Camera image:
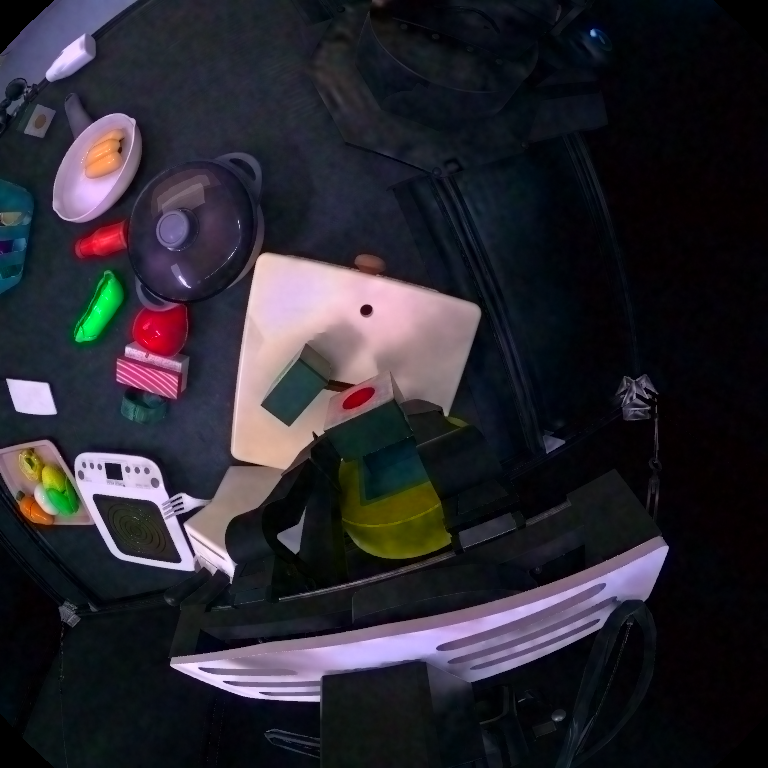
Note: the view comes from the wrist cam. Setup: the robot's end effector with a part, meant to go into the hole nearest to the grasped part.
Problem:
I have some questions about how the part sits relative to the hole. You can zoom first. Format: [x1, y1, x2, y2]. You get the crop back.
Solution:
[310, 350, 490, 530]
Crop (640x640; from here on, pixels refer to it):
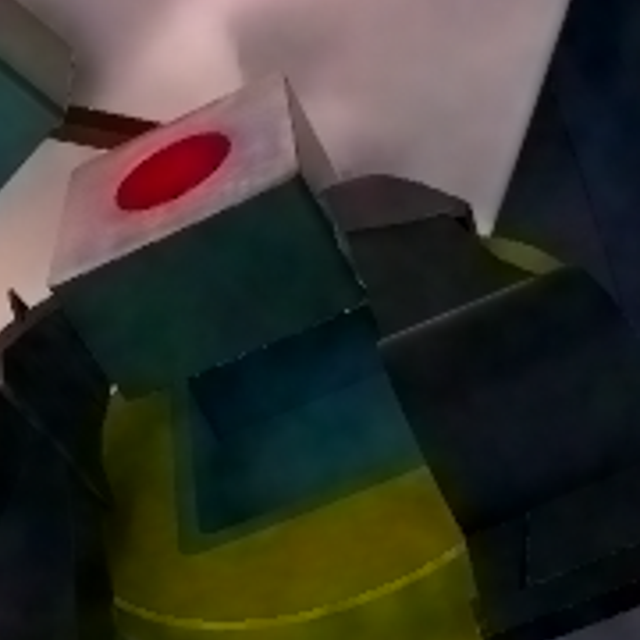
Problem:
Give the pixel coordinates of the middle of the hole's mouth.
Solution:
(318, 401)
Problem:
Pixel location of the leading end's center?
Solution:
(240, 287)
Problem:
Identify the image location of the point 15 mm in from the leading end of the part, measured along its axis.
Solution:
(193, 206)
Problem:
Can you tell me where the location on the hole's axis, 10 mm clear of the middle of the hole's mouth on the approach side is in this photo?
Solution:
(291, 347)
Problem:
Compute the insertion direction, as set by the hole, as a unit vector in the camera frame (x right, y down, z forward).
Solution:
[0.39, 0.85, 0.36]
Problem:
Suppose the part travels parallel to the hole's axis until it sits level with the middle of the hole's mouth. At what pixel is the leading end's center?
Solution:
(275, 357)
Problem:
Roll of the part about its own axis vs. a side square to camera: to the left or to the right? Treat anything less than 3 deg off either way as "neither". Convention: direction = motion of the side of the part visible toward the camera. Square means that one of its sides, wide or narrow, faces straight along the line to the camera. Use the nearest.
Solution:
Left
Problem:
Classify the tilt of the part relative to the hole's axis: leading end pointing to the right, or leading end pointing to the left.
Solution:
Right
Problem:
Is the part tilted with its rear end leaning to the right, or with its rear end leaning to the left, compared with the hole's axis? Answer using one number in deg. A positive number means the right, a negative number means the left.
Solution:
-4
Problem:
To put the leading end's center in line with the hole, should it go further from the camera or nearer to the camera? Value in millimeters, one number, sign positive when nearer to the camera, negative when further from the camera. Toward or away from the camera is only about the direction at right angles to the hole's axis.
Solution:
+15.8
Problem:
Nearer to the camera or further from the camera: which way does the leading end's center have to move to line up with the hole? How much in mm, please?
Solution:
Nearer, 15.8 mm
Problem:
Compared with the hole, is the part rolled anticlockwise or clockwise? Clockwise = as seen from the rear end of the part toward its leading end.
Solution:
Clockwise
